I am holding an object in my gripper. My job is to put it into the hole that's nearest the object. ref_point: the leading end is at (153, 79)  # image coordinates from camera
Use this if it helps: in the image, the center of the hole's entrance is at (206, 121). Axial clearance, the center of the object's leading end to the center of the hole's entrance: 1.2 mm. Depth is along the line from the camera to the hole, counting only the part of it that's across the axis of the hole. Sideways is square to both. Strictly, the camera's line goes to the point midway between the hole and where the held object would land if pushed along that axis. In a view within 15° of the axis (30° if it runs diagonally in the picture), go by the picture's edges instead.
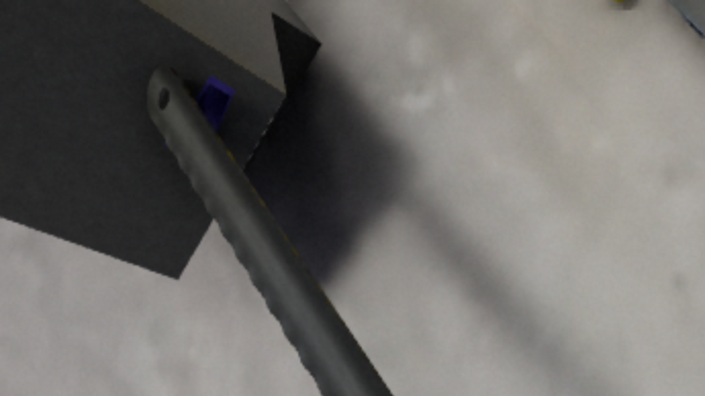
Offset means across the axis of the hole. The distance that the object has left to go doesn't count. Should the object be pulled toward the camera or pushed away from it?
pushed

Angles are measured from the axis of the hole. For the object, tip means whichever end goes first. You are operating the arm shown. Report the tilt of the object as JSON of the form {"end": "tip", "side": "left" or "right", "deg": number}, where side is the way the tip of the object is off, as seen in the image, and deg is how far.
{"end": "tip", "side": "left", "deg": 17}

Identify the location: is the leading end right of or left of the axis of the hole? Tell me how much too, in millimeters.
left, 7.7 mm

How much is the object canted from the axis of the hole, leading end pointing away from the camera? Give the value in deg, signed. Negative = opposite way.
-3

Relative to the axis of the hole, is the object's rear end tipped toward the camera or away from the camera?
away
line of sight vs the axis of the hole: 22 deg
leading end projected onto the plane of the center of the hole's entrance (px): (153, 77)
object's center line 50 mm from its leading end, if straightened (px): (133, 211)
